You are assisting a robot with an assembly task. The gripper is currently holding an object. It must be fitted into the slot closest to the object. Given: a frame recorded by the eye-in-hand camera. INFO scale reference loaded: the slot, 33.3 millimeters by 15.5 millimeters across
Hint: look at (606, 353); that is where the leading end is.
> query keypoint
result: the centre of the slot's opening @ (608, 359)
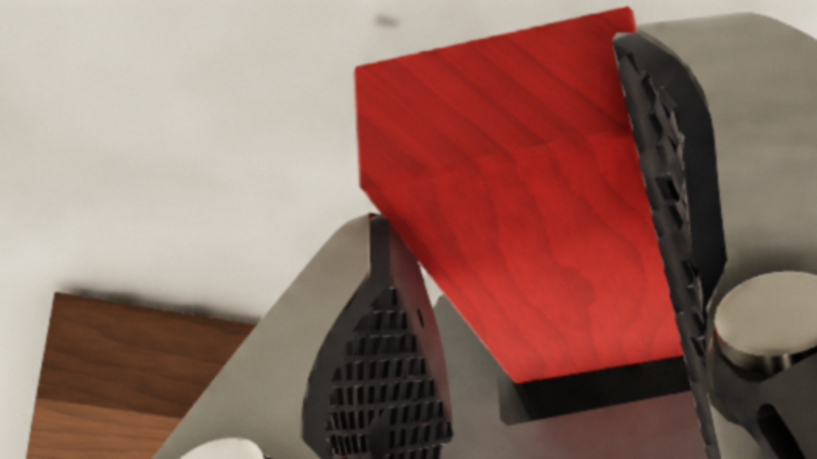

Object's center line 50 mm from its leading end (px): (533, 185)
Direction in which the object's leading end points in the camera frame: [0.24, 0.37, 0.90]
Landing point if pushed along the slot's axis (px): (609, 362)
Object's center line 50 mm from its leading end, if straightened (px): (521, 112)
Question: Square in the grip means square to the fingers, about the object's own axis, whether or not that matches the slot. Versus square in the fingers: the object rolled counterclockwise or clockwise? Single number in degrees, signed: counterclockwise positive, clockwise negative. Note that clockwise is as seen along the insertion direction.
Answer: -1
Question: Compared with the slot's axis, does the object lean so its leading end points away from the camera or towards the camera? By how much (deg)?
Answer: Away, 12 deg
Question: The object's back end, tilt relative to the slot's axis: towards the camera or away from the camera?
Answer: Towards
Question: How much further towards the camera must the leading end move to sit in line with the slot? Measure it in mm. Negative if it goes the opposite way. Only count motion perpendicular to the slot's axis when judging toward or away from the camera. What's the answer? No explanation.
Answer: -0.4
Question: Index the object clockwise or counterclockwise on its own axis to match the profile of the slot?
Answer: Counterclockwise
